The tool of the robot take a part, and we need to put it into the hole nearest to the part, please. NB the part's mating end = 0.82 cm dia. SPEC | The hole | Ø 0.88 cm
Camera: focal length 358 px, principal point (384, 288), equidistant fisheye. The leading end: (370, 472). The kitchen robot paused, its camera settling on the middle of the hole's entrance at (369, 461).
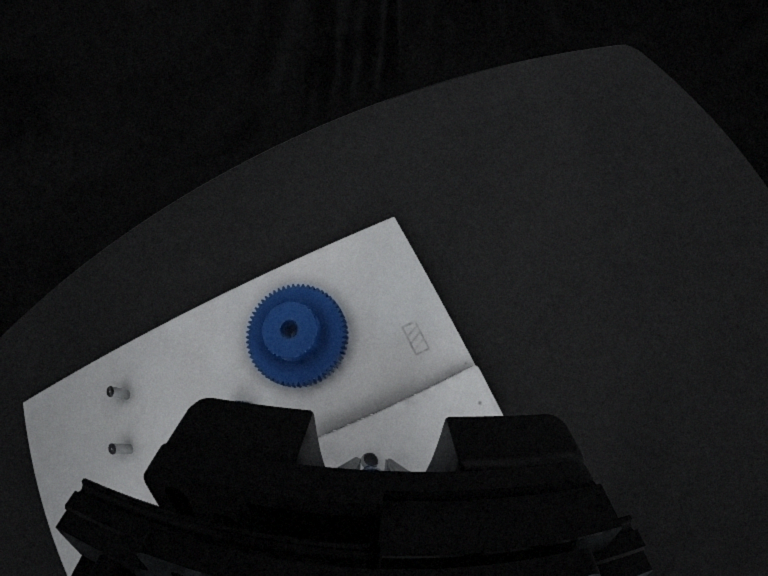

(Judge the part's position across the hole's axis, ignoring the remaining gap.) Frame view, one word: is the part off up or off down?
down

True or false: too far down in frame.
True

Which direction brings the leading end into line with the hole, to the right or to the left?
Left

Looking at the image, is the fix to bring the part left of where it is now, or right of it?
The fix is to bring it left.
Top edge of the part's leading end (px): (370, 464)
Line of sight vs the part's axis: 9°
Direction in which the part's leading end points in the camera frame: [-0.06, 0.36, 0.93]

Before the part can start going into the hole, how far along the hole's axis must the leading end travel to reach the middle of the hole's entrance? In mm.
Can't tell exactly when looking along the axis: roughly 2 to 23 mm. A side view would settle it.
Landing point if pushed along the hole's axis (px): (371, 470)
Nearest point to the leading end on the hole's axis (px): (367, 463)
